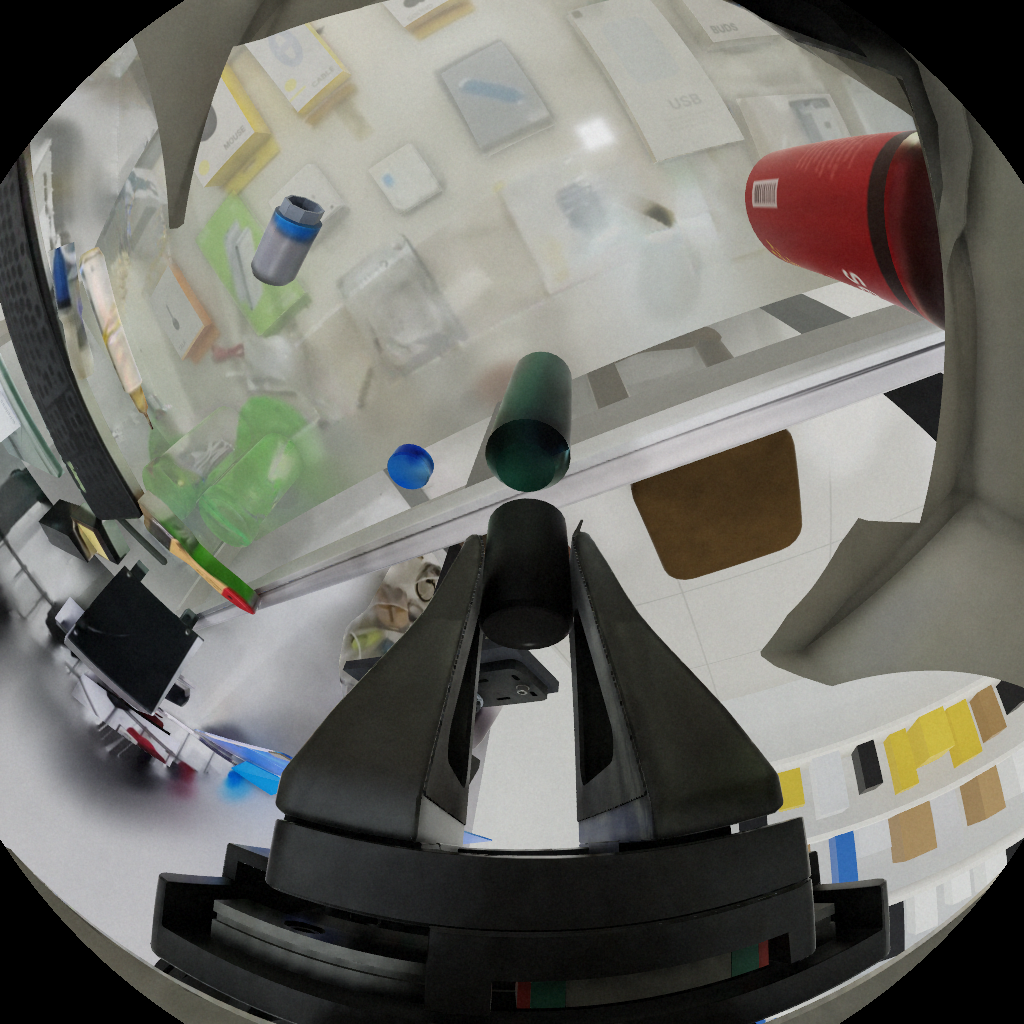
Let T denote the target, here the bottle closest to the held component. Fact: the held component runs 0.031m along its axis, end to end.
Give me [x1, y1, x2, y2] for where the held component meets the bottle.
[370, 400, 660, 690]
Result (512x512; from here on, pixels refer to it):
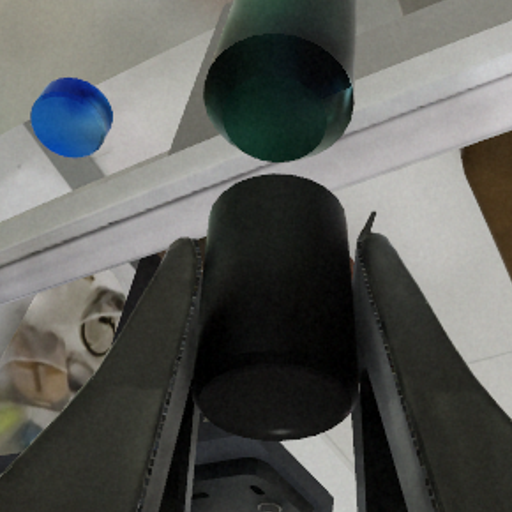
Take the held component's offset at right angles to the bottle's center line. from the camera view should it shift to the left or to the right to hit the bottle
to the left
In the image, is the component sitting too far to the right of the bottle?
Yes
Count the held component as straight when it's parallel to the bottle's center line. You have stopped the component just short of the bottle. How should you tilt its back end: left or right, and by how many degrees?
Left, 6°
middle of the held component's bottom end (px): [277, 225]
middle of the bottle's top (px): [274, 120]
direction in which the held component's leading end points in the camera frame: [0.03, -0.68, 0.73]
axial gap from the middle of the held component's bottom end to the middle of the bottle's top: 27.6 mm
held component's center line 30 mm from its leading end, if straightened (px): [252, 387]
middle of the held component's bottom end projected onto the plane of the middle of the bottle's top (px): [293, 123]
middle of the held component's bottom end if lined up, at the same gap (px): [255, 221]
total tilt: 6°
